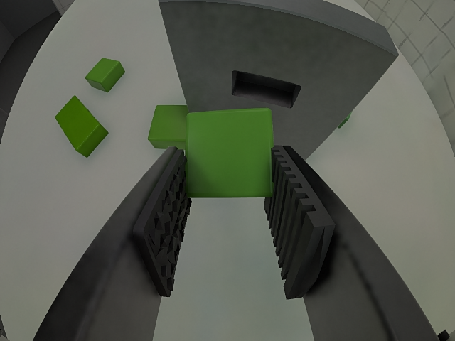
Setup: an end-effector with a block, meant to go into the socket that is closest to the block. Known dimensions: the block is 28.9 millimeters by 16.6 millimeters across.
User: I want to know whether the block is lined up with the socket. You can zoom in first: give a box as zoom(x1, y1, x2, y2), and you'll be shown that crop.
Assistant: zoom(140, 0, 370, 230)
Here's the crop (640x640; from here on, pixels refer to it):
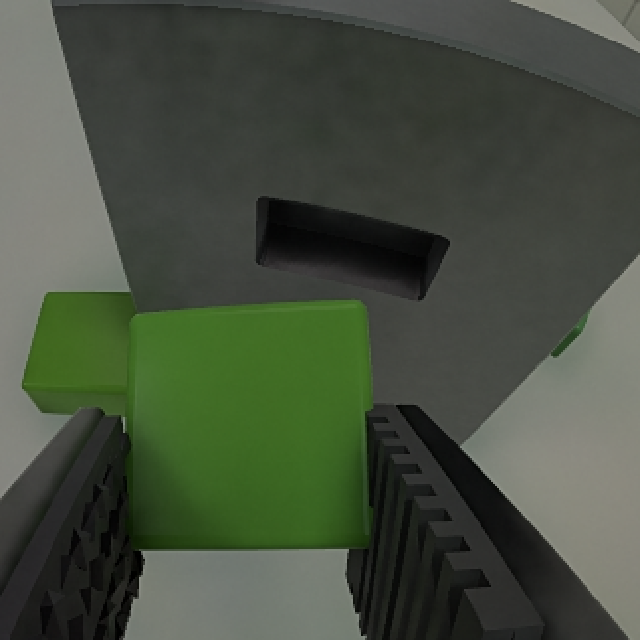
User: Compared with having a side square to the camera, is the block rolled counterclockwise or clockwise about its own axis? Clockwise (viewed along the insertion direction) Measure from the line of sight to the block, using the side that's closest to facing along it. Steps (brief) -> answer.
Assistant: Across its leading end, its midline runs from [146, 334] to [362, 321]
Square to the camera, that would run from [143, 329] to [361, 326]
So it's rolled about 7° counterclockwise
So: counterclockwise
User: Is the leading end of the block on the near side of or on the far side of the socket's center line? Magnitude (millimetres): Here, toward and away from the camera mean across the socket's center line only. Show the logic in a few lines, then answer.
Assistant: Leading end at [252, 326], socket at [346, 250]
Gap along the axis ≈ 21.7 mm
Pushed straight in, it lands at [285, 211]
Its miss has a component of 23.2 px to the near side
Scale that way ≈ 4.24 px/mm
Offset = 23.2 / 4.24 = 5.5 mm
So: 5.5 mm to the near side
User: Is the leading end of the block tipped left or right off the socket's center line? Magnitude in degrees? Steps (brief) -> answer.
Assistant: Leading end at [252, 326]
20 mm back along its center line: [254, 477]
If it were straight, that would be at [212, 466]
The difference has a component of 41.8 px right
At about 8.27 px/mm, that's 41.8 / 8.27 = 5.1 mm
Its rear end leans asin(5.1 / 20) = 15° that way, so its leading end points left
So: 15° left
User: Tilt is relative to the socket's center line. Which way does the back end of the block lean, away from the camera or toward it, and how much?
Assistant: Away from the camera, 11 degrees.
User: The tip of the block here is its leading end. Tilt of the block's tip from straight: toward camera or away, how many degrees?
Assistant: Toward, 11°
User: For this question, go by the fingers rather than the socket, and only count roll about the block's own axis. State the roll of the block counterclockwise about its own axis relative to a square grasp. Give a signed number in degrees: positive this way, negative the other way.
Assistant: +8
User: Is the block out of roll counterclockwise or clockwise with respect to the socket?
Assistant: counterclockwise
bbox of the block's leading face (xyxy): [126, 295, 366, 352]
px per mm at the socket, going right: 6.3
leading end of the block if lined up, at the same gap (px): [323, 364]
